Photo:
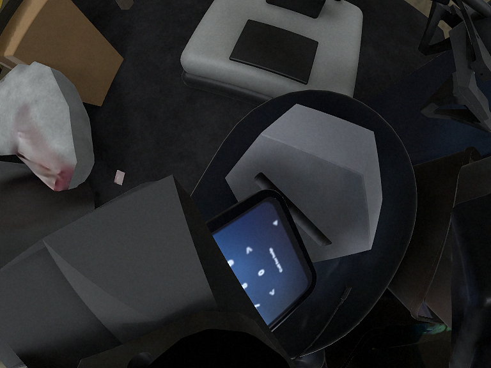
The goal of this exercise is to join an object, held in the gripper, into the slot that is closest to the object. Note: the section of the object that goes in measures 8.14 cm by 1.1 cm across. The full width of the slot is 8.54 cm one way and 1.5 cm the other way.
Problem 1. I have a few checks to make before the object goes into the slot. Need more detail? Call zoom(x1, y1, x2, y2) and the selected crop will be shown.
zoom(210, 80, 480, 350)
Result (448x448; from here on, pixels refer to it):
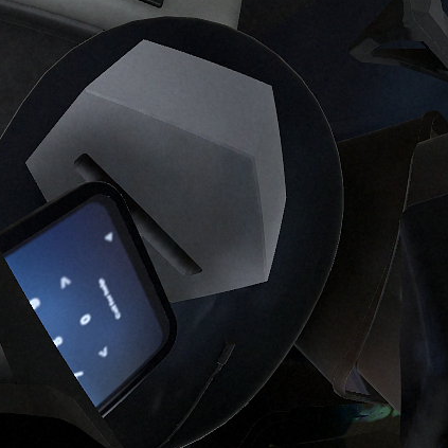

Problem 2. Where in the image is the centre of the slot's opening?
x=139, y=219

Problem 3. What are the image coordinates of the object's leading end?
x=145, y=261

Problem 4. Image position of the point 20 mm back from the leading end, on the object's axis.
x=111, y=291

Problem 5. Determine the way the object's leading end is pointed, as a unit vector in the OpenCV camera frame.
[0.76, -0.43, 0.49]

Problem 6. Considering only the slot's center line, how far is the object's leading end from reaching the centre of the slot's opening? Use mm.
29.8 mm

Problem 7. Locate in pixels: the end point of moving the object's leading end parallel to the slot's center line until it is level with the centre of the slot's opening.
x=173, y=211

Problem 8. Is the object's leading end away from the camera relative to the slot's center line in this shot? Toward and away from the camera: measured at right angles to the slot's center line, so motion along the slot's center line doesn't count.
no

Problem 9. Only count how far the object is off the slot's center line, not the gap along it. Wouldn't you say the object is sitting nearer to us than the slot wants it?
Yes

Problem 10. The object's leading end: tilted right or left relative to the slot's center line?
right

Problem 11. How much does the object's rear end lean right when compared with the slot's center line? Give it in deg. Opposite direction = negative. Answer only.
-15

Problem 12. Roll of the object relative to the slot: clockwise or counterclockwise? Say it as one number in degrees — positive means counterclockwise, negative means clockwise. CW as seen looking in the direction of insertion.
-15

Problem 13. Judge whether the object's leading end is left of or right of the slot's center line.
right

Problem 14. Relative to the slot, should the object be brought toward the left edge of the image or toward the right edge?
It should be brought toward the left edge.
